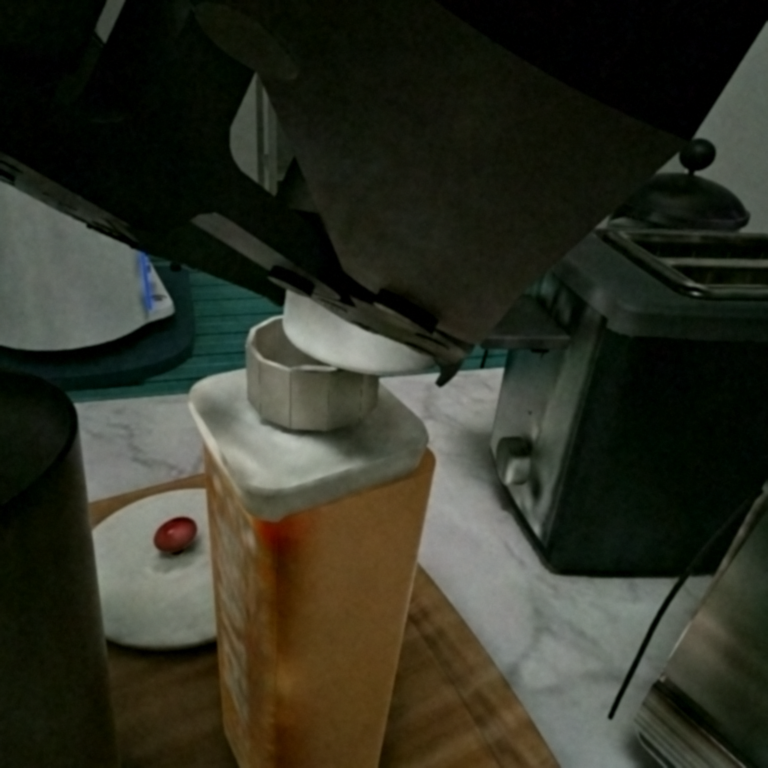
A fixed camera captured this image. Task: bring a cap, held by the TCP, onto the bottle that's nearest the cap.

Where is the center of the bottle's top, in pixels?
(315, 340)

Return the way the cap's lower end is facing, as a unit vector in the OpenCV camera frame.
[-0.16, 0.87, 0.47]

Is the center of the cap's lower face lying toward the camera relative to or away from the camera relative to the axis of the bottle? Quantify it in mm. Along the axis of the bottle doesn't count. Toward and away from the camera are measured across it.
Toward, 13 mm

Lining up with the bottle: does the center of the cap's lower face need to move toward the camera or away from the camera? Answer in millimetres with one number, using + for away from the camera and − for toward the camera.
13

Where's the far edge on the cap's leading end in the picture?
(366, 304)

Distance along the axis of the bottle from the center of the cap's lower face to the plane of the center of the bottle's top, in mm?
8 mm

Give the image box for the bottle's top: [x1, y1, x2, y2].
[246, 312, 381, 373]

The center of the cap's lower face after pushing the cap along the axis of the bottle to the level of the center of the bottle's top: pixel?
(366, 365)

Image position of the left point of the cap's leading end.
(282, 325)

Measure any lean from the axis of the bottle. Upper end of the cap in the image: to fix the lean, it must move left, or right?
left

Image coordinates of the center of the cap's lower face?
(368, 336)

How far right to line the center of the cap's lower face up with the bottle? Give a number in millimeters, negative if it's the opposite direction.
-14

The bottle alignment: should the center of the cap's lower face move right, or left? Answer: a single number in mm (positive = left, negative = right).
14

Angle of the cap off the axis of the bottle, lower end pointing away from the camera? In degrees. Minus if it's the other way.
-2

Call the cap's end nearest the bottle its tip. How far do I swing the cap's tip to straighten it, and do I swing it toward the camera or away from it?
2°, away from the camera
